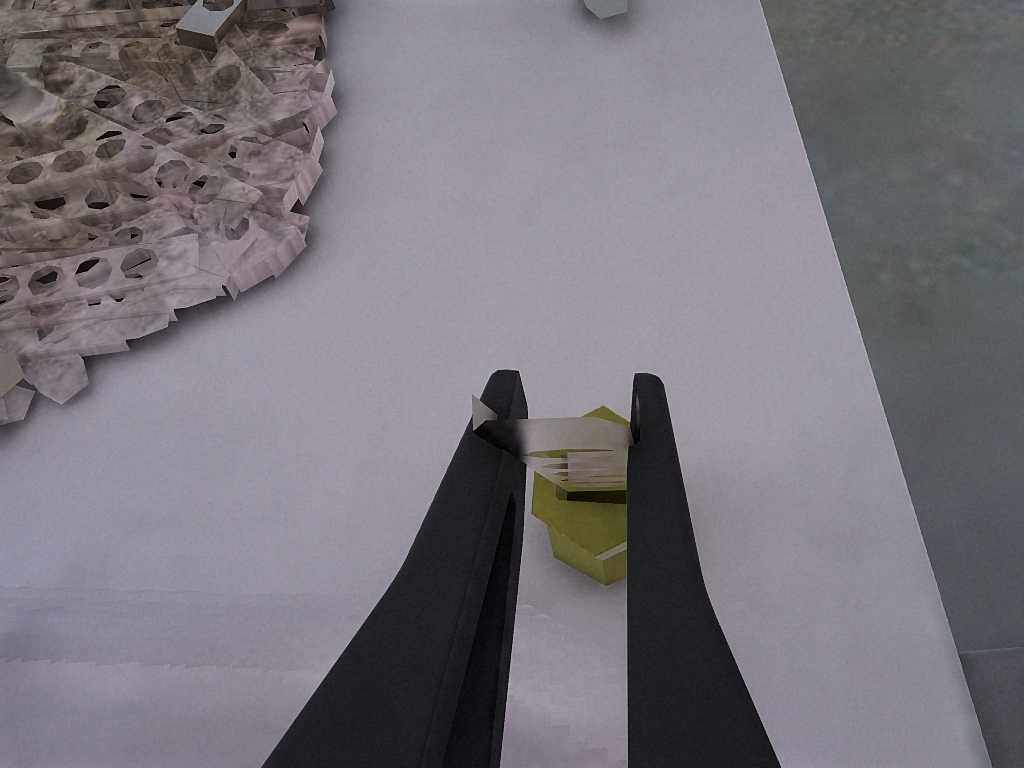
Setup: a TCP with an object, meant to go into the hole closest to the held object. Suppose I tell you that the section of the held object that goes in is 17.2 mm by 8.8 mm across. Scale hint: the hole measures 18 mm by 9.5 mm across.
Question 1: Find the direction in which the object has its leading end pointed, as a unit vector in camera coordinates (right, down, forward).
[0.14, 0.18, 0.97]
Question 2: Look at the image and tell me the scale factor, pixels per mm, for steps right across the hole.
4.8
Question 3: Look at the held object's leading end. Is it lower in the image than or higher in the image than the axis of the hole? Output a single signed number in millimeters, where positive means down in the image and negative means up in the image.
-1
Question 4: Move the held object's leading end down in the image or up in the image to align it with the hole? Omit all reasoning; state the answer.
down
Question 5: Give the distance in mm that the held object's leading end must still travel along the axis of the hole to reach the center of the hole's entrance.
Hard to tell when looking along the axis: about 0 to 24 mm. A side view would settle it.
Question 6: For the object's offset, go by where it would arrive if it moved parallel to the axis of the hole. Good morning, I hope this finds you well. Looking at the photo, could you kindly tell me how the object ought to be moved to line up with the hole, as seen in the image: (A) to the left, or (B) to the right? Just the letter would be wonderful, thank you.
A
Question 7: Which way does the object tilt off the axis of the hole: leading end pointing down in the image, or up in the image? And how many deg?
1° up
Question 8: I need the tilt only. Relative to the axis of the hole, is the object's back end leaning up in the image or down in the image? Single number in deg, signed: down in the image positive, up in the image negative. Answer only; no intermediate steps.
1
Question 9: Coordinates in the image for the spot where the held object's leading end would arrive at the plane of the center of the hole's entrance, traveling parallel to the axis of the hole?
x=608, y=475
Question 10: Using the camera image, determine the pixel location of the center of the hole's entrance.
x=599, y=479
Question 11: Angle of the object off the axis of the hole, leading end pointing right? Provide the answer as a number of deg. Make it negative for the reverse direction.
1
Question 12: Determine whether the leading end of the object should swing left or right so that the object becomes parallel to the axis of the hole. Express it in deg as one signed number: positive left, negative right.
1
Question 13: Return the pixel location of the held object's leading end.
x=606, y=471
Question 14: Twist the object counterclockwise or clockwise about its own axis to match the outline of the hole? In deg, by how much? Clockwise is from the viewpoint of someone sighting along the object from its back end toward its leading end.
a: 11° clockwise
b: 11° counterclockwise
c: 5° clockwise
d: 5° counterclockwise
c
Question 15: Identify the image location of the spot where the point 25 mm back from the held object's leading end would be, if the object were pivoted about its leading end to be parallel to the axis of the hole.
x=600, y=455
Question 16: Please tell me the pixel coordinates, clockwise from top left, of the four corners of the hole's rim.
x=558, y=454, x=643, y=459, x=640, y=505, x=555, y=499
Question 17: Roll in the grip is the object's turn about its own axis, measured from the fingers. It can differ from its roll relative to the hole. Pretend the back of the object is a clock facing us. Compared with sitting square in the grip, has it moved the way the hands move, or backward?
It has moved backward, 4°.
